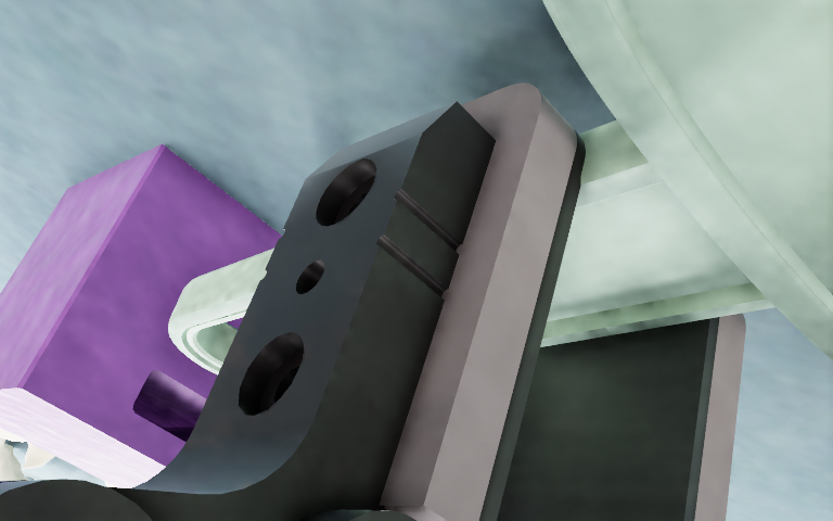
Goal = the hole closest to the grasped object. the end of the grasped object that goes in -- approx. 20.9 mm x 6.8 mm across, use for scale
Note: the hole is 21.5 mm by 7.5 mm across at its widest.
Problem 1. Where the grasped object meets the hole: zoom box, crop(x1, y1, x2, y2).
crop(0, 91, 430, 521)
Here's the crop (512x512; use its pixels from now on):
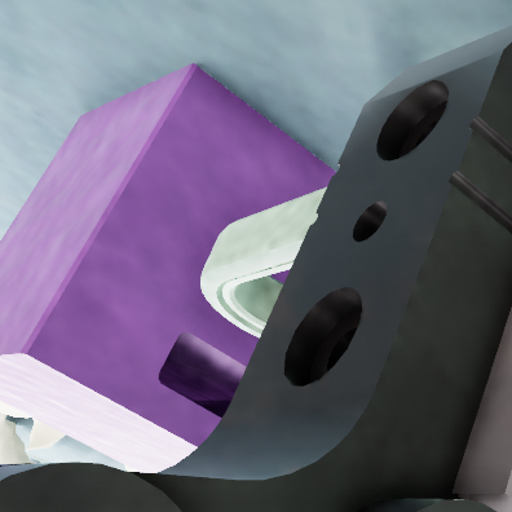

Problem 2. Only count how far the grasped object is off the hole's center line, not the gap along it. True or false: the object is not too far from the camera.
True

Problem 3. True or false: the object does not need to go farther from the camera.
False

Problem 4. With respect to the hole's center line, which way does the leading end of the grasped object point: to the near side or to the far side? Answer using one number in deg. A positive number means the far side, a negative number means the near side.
-4

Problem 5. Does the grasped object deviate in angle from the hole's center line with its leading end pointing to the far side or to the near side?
Near side

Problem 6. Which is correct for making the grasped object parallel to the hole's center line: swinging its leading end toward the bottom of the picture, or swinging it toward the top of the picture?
Up

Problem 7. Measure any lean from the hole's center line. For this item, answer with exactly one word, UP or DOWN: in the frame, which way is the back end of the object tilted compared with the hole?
UP

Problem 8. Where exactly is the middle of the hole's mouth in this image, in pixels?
[235, 392]

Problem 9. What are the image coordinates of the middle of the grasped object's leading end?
[244, 302]

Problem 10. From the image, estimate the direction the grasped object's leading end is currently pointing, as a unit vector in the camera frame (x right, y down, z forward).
[-0.71, 0.21, 0.67]

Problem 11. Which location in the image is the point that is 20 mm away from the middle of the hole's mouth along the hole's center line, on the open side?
[318, 392]

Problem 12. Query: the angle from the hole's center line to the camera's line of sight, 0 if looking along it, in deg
29

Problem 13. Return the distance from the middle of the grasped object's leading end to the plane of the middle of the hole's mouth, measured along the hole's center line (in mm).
16.3

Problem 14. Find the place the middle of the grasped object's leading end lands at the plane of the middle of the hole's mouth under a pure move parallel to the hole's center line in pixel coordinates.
[181, 310]
